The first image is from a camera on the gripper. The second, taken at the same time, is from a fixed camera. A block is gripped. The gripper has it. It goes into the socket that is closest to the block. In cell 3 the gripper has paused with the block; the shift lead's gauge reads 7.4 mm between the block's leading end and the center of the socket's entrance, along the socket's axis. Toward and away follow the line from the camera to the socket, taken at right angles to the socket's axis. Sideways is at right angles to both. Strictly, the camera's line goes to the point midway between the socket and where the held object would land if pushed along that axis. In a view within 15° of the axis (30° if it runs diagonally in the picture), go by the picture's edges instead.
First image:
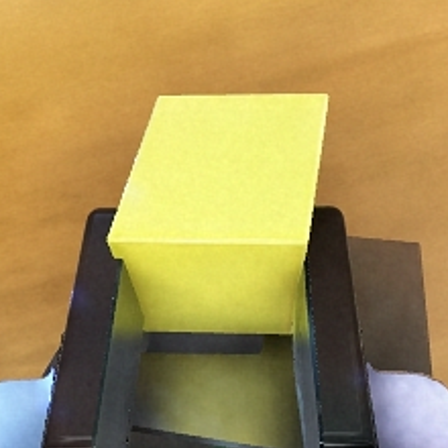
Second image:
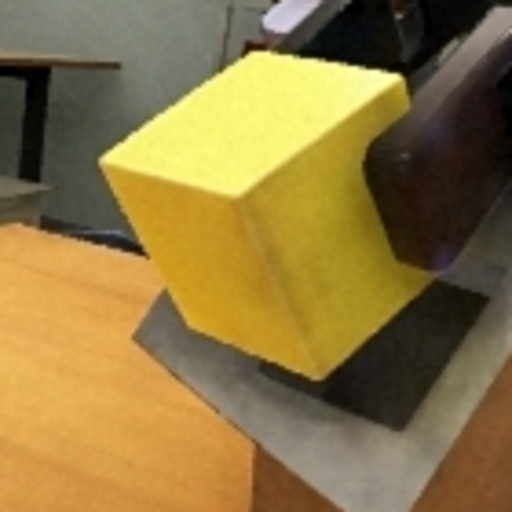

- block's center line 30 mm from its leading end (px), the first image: (226, 175)
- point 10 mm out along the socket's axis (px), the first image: (196, 258)
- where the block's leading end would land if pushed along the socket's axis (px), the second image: (339, 315)
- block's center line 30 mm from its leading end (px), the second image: (253, 138)
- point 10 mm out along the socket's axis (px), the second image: (345, 299)
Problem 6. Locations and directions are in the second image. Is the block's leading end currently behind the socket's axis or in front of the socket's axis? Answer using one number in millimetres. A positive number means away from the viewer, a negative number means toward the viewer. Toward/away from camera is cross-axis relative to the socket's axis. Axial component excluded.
6
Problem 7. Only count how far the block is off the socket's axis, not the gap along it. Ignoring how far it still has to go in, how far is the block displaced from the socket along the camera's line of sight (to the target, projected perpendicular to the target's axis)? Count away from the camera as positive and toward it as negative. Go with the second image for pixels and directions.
+6 mm
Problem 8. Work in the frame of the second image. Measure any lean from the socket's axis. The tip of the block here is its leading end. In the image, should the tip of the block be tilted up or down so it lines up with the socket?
up
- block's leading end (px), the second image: (317, 298)
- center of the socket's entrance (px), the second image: (375, 323)
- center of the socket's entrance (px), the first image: (199, 298)
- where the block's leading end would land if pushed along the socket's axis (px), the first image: (232, 295)
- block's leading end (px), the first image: (231, 266)
